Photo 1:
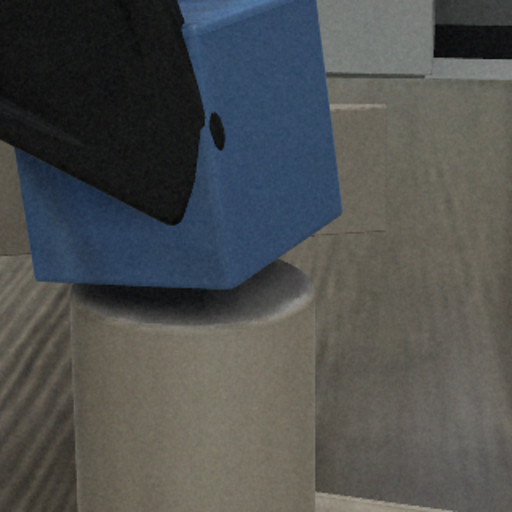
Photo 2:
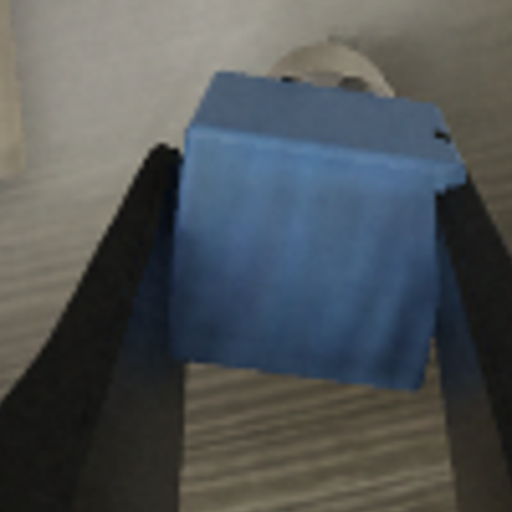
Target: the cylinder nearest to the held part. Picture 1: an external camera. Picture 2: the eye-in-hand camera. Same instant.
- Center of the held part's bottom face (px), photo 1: (193, 247)
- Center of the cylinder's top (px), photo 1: (192, 281)
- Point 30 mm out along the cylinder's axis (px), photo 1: (190, 38)
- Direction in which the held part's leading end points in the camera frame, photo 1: [0.13, 0.98, 0.15]
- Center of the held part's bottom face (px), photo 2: (313, 185)
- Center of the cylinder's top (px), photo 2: (319, 179)
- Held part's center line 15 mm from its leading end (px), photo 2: (312, 222)
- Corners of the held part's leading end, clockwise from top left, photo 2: (214, 68), (441, 103), (404, 293), (190, 263)
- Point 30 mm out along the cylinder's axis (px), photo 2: (315, 224)
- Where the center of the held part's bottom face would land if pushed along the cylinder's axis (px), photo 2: (313, 179)
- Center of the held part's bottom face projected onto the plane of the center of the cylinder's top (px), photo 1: (194, 279)
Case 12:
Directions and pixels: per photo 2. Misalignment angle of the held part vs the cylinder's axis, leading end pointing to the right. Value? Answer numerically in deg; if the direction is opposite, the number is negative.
0
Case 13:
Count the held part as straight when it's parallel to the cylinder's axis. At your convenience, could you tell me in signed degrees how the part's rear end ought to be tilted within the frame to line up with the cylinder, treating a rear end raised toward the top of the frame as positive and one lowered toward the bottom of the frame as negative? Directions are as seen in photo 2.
+7°
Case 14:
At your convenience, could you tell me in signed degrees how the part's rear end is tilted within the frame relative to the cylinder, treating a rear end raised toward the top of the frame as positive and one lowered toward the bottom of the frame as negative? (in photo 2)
-7°
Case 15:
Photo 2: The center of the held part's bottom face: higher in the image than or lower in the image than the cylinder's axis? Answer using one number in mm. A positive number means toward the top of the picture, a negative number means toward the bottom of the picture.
-0.1
